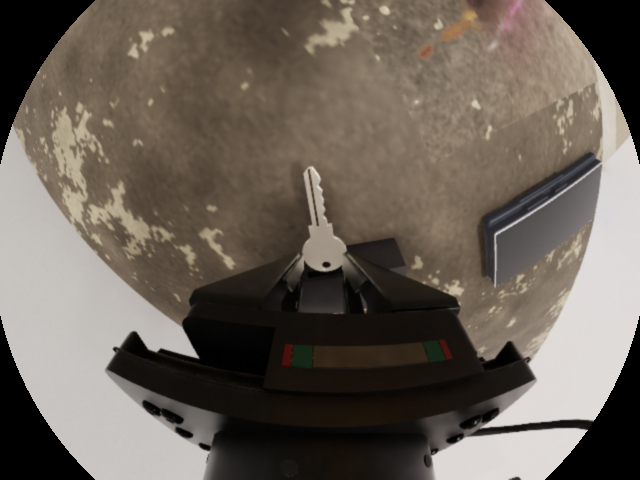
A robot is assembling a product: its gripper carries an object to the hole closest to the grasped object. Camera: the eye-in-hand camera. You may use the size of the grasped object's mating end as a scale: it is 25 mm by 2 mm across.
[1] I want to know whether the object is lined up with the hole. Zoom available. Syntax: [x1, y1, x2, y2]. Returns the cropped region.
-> [240, 120, 420, 300]
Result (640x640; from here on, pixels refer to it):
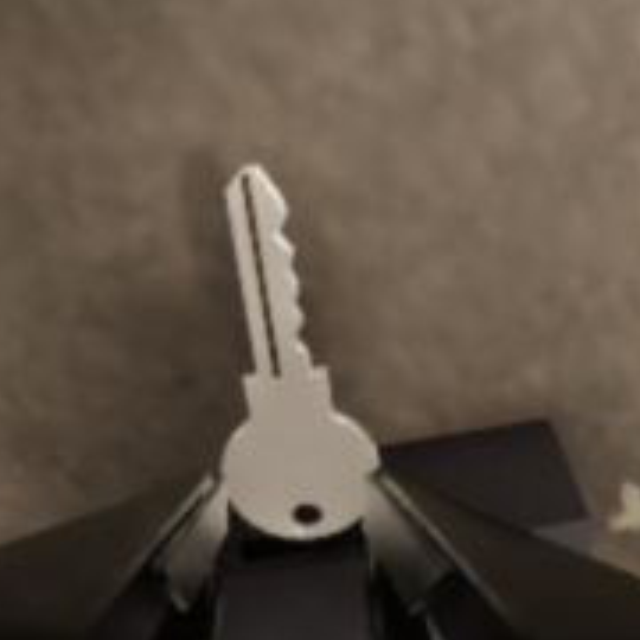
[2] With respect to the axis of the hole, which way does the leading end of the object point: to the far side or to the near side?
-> Near side
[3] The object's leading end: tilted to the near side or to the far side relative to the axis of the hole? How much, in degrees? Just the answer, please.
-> Near side, 6°
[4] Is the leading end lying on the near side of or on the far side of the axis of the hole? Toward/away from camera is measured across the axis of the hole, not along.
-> Near side
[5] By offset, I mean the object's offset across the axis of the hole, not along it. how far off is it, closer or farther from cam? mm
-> closer, 7 mm
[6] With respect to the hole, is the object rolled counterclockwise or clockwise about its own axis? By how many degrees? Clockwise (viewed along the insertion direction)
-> Clockwise, 1°
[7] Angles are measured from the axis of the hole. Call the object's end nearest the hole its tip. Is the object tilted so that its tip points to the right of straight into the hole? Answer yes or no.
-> no
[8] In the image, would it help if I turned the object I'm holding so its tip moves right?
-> Yes
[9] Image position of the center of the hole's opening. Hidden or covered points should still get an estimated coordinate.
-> [313, 541]
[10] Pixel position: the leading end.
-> [311, 536]
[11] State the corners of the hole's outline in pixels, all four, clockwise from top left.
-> [237, 541], [391, 518], [394, 540], [236, 563]
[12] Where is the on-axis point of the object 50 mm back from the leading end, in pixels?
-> [262, 246]
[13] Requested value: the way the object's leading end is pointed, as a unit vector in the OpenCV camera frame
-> [0.15, 0.86, 0.49]
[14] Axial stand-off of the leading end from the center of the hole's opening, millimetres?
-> 8 mm
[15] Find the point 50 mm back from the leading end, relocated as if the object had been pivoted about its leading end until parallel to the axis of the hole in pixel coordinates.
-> [240, 264]
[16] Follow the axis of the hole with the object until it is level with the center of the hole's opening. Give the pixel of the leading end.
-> [320, 570]
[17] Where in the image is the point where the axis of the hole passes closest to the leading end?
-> [305, 508]
